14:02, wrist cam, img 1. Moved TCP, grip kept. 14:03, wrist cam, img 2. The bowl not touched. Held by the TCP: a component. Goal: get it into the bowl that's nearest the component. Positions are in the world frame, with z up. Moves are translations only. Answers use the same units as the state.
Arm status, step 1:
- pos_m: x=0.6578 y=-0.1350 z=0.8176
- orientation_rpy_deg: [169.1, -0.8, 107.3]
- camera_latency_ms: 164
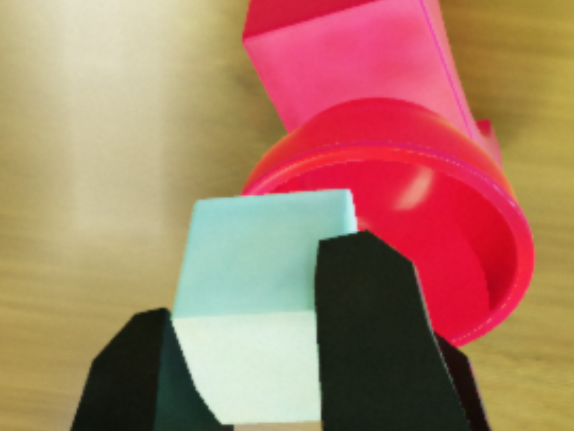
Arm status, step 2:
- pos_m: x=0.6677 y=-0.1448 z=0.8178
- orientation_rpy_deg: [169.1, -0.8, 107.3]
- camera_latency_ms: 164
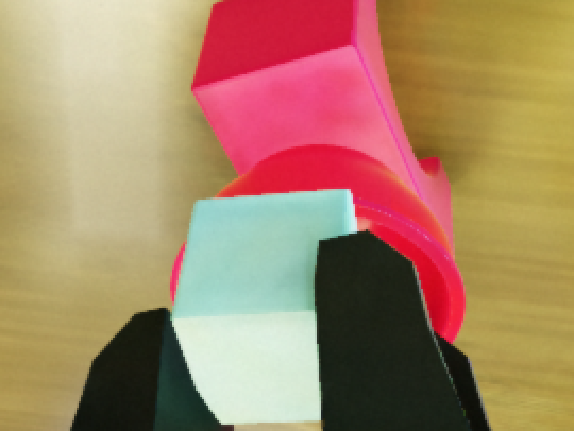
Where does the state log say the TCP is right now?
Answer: x=0.6677 y=-0.1448 z=0.8178

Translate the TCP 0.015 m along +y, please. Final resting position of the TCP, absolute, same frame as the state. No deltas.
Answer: x=0.6677 y=-0.1298 z=0.8178

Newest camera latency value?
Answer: 164 ms

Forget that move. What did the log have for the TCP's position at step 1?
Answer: x=0.6578 y=-0.1350 z=0.8176
